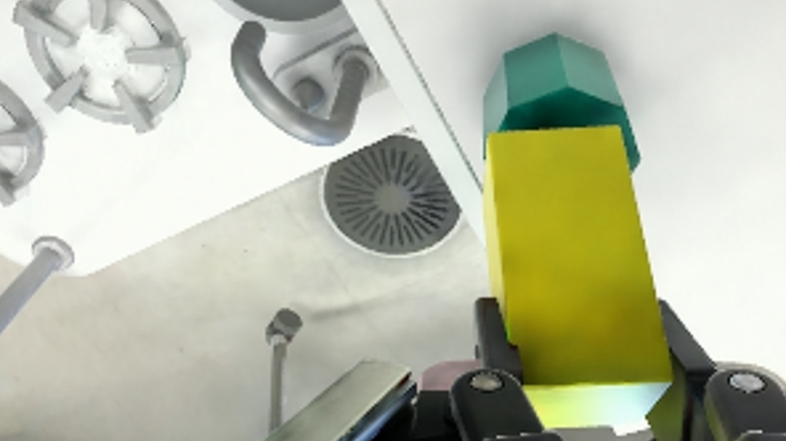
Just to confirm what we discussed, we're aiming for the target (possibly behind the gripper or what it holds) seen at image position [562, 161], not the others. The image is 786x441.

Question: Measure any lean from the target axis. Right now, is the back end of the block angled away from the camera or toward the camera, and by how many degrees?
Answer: Away from the camera, 26 degrees
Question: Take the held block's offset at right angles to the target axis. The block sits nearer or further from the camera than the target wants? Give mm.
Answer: Nearer, 5.8 mm.
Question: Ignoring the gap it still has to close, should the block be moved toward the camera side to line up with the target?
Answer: No
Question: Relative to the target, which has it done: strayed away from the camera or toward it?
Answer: toward
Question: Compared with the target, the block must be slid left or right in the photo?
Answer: Right
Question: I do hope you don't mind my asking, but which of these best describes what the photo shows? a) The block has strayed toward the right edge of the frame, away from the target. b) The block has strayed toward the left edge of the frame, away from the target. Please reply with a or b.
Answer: b
